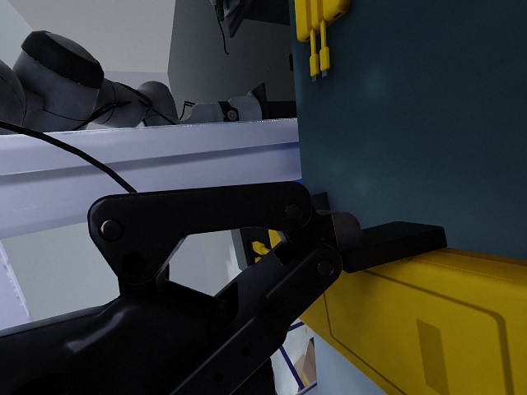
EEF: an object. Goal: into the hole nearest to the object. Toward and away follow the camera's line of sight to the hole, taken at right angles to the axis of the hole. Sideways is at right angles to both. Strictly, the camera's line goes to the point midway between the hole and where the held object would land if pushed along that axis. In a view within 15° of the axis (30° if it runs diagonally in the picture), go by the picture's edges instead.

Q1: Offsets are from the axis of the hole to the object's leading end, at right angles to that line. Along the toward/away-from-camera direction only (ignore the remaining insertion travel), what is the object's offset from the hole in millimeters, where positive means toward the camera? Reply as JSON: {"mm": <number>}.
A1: {"mm": 3.0}

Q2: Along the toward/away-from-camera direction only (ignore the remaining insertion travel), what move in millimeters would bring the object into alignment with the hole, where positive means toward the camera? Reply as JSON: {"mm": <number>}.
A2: {"mm": -3.0}
